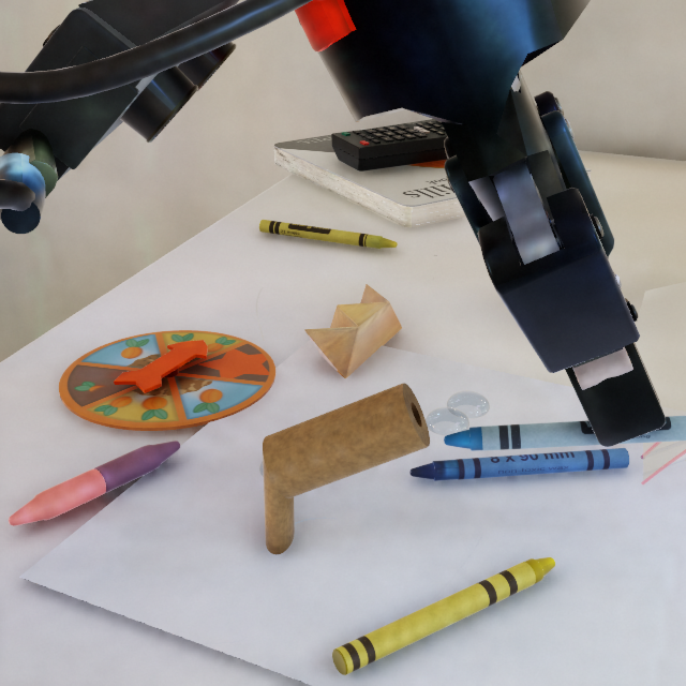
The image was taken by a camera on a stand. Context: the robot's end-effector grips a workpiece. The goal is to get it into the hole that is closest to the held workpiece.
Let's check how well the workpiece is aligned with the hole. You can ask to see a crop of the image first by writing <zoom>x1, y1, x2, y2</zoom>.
<zoom>350, 340, 530, 520</zoom>
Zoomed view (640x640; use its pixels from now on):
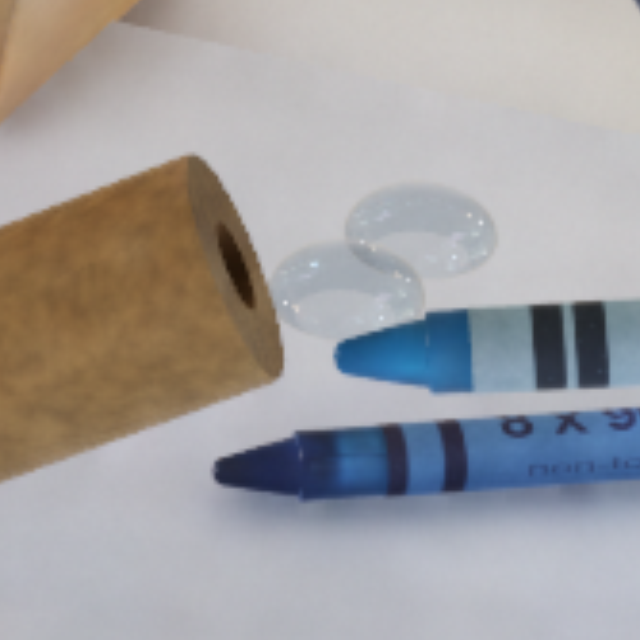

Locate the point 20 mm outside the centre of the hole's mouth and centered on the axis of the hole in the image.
(437, 189)

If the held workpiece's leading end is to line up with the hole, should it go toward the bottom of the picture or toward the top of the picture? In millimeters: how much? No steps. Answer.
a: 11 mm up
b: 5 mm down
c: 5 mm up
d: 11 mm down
a

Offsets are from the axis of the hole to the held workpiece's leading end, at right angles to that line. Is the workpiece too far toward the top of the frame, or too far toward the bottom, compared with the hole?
Too far toward the bottom

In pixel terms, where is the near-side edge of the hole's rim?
(226, 268)

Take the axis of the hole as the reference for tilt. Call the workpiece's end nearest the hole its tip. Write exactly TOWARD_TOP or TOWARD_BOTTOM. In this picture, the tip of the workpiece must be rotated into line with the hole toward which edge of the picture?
TOWARD_BOTTOM

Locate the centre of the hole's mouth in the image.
(235, 265)

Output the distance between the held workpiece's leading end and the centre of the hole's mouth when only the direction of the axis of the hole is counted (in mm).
5 mm

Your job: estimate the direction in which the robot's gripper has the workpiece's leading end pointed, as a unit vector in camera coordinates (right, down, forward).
[-0.99, 0.06, 0.12]

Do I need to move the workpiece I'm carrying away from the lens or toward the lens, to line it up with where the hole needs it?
I need to move it toward the lens.

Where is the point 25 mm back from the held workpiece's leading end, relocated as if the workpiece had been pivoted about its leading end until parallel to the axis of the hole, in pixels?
(588, 264)

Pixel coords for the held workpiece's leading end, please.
(333, 358)

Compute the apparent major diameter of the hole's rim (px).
95 px

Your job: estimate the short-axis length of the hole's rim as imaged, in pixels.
19 px

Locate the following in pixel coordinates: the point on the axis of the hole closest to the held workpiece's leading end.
(283, 247)

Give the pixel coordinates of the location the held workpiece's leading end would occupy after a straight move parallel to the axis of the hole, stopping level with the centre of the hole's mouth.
(285, 375)

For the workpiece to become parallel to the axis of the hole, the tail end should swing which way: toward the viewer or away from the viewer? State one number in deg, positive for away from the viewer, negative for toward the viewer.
-9

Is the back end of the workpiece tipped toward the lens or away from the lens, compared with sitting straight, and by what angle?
Away from the lens, 9°

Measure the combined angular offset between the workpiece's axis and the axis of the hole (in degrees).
20°
